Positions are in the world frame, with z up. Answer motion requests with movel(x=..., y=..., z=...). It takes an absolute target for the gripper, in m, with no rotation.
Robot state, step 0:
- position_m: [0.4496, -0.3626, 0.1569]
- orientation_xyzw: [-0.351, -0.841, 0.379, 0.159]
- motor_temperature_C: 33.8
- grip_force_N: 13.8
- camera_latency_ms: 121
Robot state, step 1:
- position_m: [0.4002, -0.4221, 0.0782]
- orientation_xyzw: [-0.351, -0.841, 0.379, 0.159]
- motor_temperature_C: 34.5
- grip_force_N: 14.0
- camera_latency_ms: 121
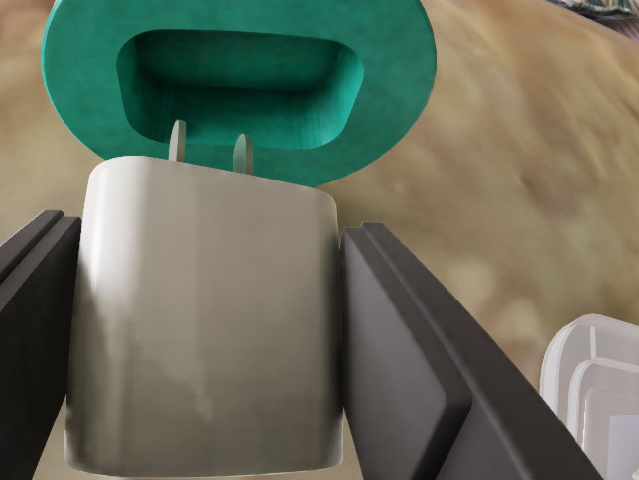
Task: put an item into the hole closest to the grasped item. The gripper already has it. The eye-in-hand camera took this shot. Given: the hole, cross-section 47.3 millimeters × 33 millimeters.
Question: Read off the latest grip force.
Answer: 14.0 N
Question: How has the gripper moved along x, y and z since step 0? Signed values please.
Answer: [-0.0494, -0.0595, -0.0787]
